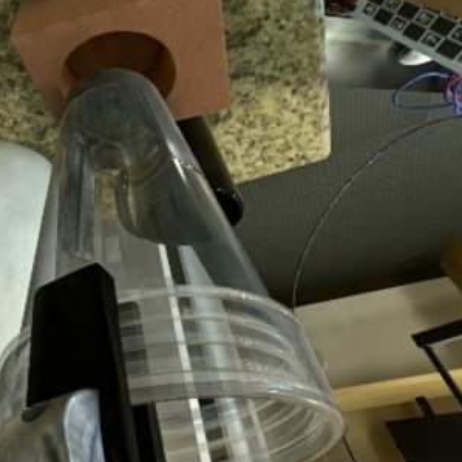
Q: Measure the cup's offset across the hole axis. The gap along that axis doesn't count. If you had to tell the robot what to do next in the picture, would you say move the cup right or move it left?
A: I'd say move it right.

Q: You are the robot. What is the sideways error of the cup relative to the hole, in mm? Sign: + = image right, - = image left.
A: -7 mm

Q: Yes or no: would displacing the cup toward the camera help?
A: Yes

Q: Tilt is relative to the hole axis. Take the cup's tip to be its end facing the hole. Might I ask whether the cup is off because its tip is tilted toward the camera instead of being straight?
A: No
